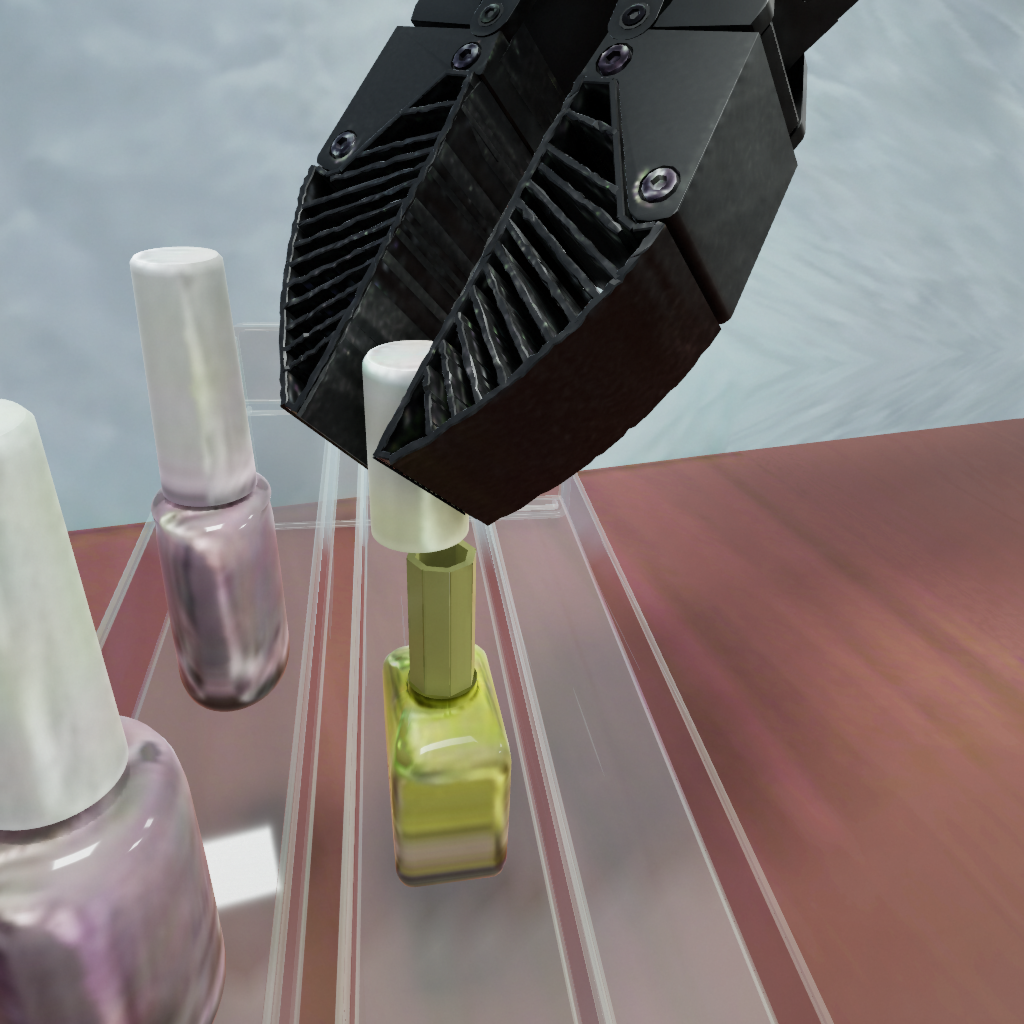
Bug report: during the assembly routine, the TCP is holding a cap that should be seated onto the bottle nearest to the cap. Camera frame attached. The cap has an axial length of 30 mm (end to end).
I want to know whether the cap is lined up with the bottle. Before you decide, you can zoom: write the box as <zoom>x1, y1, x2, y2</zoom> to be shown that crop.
<zoom>250, 250, 640, 640</zoom>
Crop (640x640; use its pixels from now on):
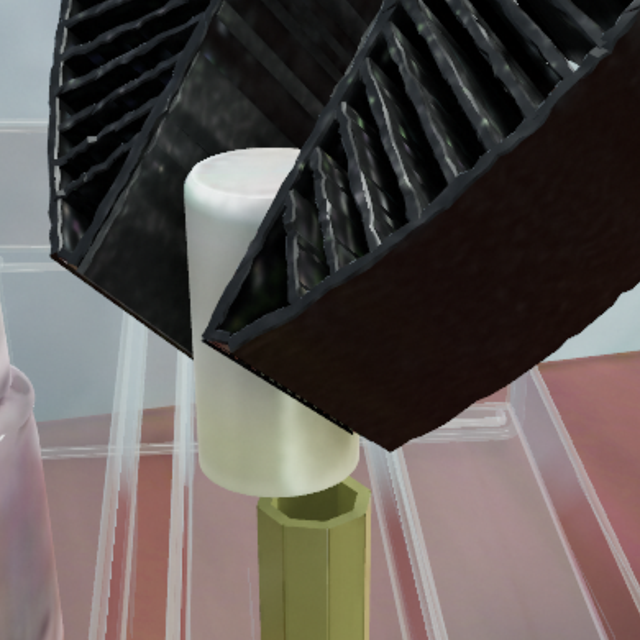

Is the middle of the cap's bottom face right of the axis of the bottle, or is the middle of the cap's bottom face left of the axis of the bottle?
Left

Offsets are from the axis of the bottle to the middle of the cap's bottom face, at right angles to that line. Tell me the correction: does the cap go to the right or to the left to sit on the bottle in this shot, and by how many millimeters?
To the right, 4 millimeters

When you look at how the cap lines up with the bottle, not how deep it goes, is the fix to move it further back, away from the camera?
Yes

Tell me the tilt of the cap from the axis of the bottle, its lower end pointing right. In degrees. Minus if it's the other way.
1
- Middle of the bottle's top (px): (314, 498)
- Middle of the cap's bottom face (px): (279, 455)
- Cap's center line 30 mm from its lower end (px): (270, 171)
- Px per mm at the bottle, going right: 9.5
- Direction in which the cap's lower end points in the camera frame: [-0.02, 0.88, 0.48]
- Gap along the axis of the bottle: 6 mm
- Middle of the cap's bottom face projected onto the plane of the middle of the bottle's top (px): (280, 509)
